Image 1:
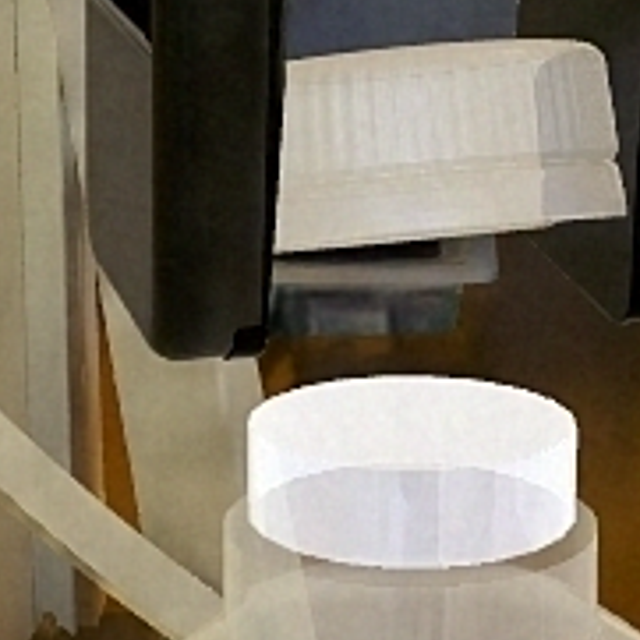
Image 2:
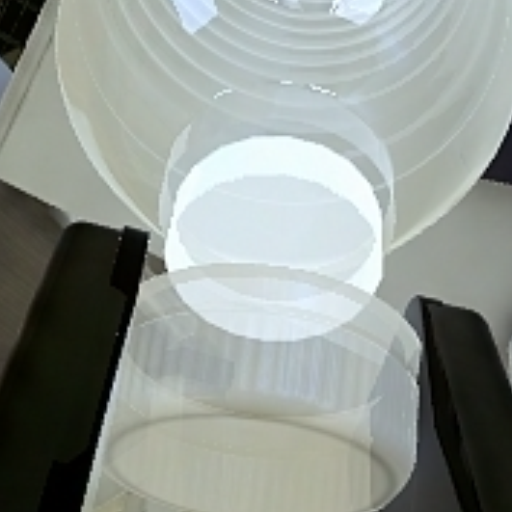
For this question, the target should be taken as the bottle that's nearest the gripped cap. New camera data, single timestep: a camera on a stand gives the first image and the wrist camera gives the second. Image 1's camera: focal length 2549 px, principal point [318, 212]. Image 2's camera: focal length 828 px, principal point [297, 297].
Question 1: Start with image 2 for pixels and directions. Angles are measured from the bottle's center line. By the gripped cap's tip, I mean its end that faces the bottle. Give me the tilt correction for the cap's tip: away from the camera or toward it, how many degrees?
Away from the camera, 15°
